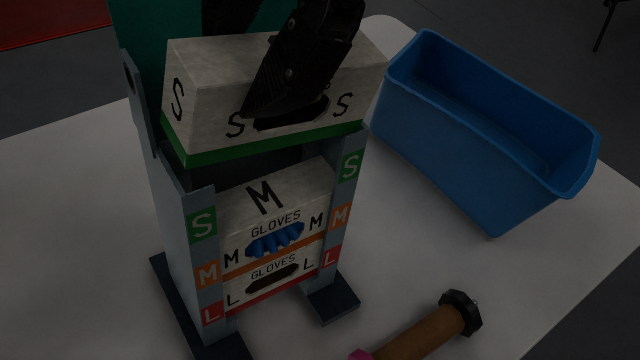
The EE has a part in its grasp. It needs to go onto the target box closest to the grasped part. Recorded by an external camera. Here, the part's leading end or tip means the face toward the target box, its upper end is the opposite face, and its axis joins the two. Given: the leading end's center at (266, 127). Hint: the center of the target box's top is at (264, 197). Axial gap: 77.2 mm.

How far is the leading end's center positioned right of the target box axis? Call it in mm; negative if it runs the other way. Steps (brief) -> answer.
Leading end at (266, 127), target box at (264, 197)
Gap along the axis ≈ 77.2 mm
Pushed straight on, it lands at (264, 196)
Its miss has a component of 0.2 px right
Scale that way ≈ 1.21 px/mm
Offset = 0.2 / 1.21 = 0.2 mm
So: 0.2
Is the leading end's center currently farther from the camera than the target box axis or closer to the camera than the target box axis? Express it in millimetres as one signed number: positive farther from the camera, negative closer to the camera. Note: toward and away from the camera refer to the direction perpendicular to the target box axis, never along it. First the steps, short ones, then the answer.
Leading end at (266, 127), target box at (264, 197)
Gap along the axis ≈ 77.2 mm
Pushed straight on, it lands at (264, 196)
Its miss has a component of 0.7 px farther from the camera
Scale that way ≈ 0.93 px/mm
Offset = 0.7 / 0.93 = 0.8 mm
So: 0.8
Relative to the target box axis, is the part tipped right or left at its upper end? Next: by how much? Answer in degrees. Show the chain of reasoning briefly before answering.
Leading end at (266, 127)
10 mm back along its center line: (269, 117)
If it were straight, that would be at (266, 117)
The difference has a component of 2.8 px right
At about 1.43 px/mm, that's 2.8 / 1.43 = 2.0 mm
Its upper end leans asin(2.0 / 10) = 12° that way, so its leading end points left
So: 12° right
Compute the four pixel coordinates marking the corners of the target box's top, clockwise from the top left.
(172, 208), (321, 153), (348, 186), (194, 250)
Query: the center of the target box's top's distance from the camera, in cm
41.7 cm
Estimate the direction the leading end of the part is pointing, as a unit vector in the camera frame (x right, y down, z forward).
[-0.29, 0.65, 0.70]
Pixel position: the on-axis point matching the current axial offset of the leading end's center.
(266, 128)
